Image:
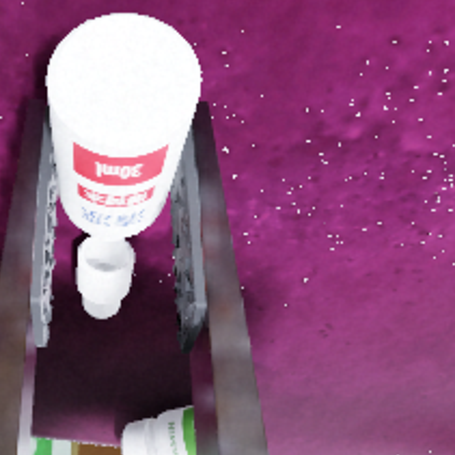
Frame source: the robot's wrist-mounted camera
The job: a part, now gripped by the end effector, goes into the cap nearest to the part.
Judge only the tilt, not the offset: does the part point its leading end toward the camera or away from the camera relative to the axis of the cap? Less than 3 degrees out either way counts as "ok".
away
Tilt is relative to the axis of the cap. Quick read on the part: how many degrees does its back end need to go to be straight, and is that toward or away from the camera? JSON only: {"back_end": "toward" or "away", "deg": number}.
{"back_end": "away", "deg": 24}
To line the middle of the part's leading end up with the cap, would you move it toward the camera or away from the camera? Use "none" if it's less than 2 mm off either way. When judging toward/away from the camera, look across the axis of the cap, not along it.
away
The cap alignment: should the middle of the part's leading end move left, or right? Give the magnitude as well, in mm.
0.0 mm
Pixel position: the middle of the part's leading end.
(109, 219)
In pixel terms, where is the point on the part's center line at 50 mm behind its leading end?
(116, 145)
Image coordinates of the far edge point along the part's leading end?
(111, 197)
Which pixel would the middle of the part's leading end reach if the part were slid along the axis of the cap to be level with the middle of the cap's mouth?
(105, 261)
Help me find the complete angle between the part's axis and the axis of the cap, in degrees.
24 degrees
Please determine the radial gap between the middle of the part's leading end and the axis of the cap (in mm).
3.4 mm
